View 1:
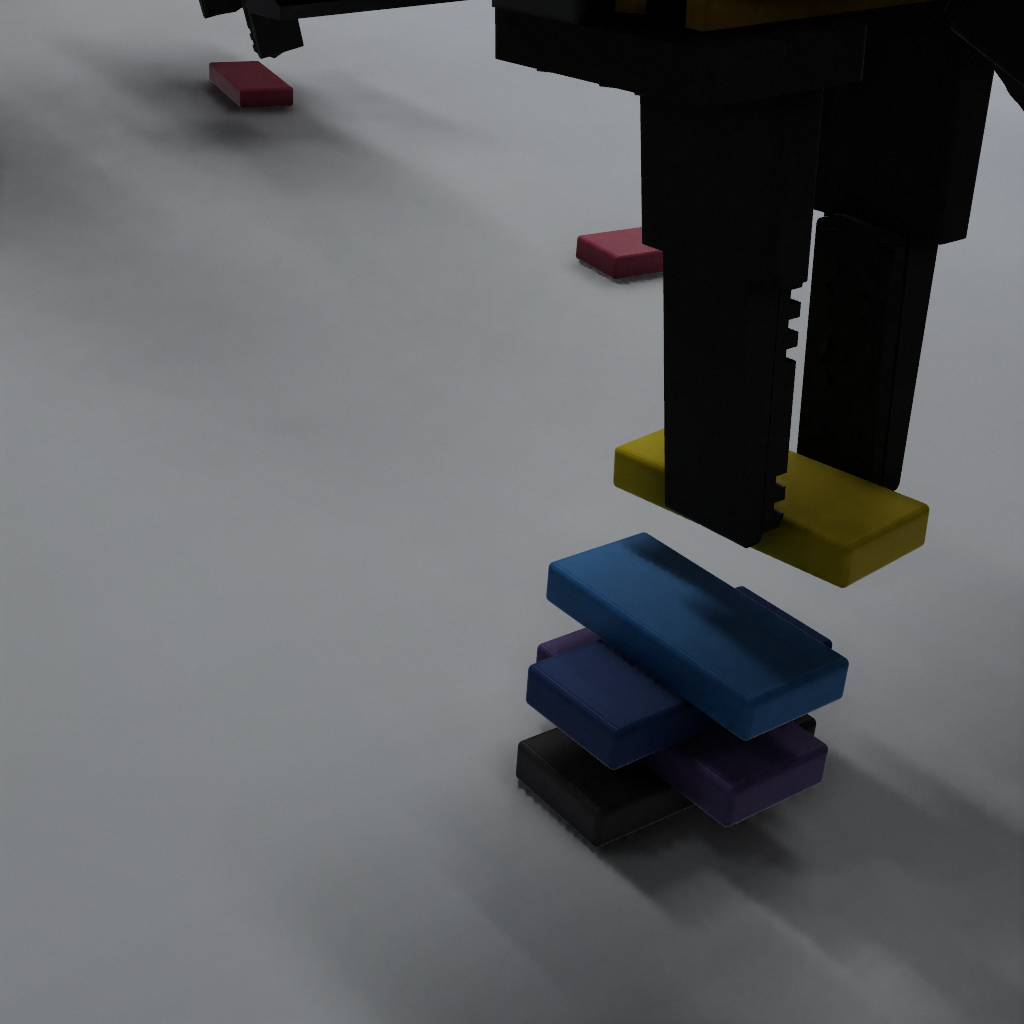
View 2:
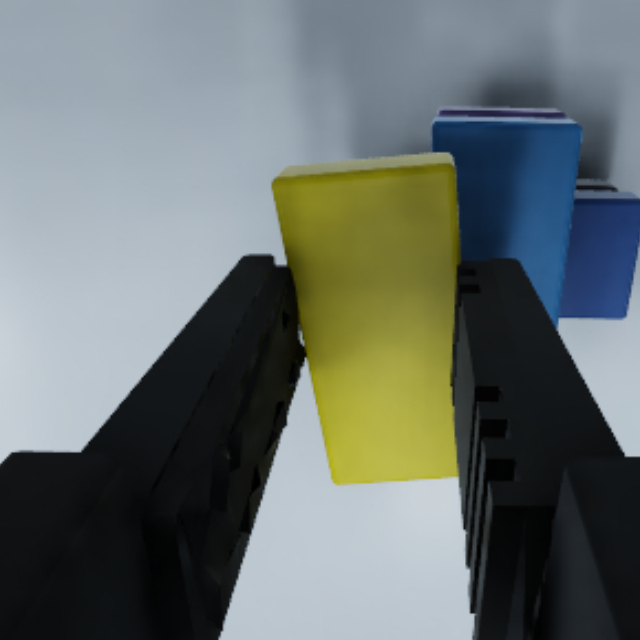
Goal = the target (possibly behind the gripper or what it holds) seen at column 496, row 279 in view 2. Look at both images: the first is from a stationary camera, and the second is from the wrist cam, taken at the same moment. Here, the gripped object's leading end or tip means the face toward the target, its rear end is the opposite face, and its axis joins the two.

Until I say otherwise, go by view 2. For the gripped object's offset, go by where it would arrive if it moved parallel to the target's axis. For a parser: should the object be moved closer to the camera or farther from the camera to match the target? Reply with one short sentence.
It should be moved closer to the camera.

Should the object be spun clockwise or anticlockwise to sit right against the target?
clockwise

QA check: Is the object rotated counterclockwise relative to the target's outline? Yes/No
Yes

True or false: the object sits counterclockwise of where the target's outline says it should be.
True.

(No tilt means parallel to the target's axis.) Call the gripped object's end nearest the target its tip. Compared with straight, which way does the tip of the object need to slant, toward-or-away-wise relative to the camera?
Away from the camera

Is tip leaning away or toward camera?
toward

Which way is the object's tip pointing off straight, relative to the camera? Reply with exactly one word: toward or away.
toward

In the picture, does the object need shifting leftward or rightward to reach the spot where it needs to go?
It needs shifting rightward.

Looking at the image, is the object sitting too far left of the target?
Yes
